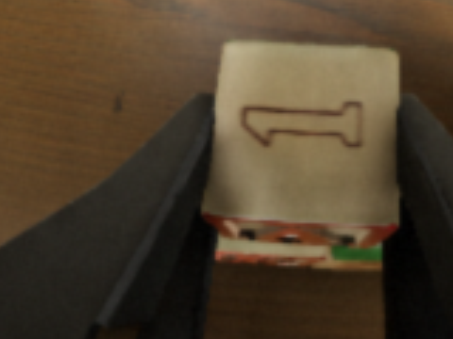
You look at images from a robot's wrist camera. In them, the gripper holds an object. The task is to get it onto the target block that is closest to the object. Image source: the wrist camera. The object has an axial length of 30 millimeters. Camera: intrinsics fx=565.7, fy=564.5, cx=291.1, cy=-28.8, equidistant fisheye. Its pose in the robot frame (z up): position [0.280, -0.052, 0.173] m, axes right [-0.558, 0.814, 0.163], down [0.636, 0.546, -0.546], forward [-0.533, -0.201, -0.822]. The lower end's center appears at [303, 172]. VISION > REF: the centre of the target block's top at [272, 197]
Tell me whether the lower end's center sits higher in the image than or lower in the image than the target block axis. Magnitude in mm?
lower, 0.3 mm
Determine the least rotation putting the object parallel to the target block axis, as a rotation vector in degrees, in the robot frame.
[-8, -5, 0]
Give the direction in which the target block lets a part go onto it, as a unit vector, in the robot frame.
[0.00, 0.00, -1.00]
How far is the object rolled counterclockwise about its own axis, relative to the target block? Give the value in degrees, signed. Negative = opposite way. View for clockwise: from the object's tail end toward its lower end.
-1.7
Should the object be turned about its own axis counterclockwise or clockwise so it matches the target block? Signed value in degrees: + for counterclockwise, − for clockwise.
1.7
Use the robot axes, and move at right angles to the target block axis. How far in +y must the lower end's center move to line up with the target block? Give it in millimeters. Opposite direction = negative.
-2.1
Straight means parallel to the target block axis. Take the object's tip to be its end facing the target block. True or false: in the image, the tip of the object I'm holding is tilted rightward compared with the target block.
True
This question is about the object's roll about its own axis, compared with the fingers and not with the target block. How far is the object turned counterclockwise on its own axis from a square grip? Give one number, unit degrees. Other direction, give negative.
-1.8
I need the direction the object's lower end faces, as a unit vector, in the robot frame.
[-0.09, 0.14, -0.99]
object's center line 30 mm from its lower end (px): [306, 128]
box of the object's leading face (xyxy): [223, 100, 376, 248]
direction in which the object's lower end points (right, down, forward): [0.00, 0.55, 0.83]
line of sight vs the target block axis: 12.9 degrees
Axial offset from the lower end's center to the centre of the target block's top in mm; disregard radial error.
Can't tell exactly when looking along the axis: about 17 to 33 mm. A side view would help.
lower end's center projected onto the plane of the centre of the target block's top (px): [281, 199]
